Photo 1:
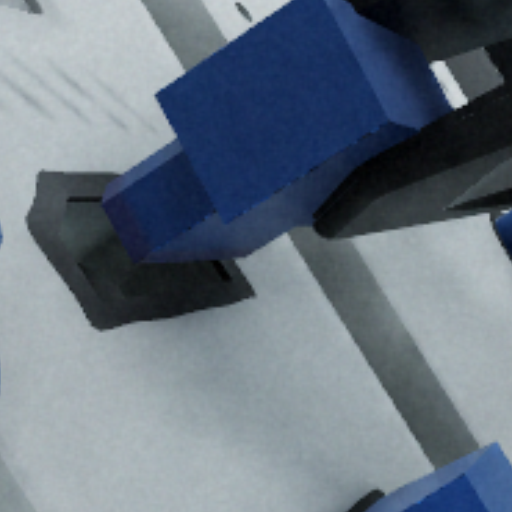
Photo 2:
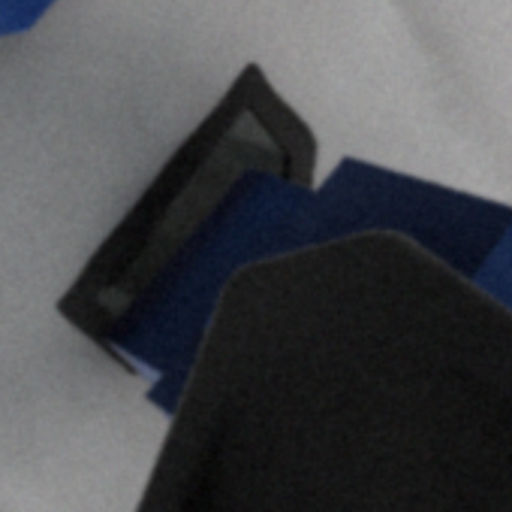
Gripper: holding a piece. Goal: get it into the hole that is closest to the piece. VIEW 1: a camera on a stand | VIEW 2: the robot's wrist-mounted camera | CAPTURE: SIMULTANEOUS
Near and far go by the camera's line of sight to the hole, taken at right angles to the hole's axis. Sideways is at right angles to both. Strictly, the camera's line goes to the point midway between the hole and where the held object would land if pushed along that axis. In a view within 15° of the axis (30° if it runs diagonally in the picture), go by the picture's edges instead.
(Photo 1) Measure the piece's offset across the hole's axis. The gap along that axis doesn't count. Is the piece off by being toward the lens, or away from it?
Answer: Away from the lens, 3 mm.

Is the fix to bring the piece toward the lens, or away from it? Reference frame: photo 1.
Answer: Toward the lens, 3 mm.

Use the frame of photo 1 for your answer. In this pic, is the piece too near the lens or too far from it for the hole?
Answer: Too far

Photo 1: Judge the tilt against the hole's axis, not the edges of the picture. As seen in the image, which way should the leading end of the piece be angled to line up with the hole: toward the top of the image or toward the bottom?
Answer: bottom

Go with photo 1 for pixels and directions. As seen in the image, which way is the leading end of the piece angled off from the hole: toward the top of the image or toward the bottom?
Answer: top

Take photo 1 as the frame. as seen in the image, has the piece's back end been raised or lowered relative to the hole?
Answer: it's been lowered.
